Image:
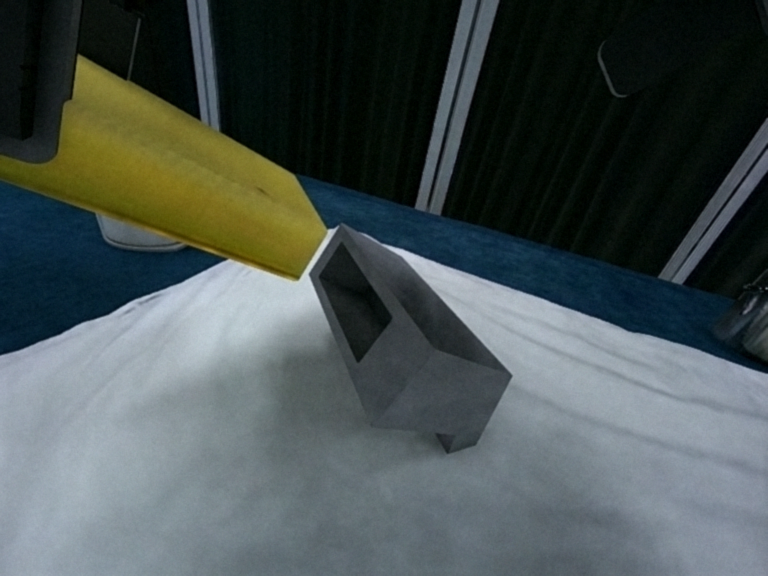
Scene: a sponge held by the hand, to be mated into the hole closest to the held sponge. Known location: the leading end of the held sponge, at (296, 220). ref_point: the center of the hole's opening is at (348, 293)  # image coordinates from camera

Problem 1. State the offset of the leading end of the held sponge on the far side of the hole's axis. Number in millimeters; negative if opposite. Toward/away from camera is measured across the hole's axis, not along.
11.0
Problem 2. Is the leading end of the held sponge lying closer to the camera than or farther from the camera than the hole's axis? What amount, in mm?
Farther, 11.0 mm
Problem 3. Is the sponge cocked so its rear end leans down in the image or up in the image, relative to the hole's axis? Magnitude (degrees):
Down, 1.7°
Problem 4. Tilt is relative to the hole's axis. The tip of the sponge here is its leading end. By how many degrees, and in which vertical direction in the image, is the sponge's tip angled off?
1.7° up
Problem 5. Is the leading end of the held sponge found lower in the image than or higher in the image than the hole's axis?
Higher
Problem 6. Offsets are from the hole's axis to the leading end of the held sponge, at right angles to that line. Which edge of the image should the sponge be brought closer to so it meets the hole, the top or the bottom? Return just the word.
bottom
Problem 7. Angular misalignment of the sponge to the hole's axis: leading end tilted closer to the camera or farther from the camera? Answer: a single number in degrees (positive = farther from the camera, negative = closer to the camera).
0.5
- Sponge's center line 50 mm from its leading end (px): (169, 160)
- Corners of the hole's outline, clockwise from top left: (341, 240), (393, 318), (357, 364), (318, 276)
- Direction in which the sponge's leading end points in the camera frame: [0.73, 0.30, 0.61]
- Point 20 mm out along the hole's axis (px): (313, 279)
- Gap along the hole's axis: 33.9 mm
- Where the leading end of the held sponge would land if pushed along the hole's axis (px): (355, 250)
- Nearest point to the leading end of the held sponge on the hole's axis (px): (284, 267)
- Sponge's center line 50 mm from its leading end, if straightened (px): (170, 156)
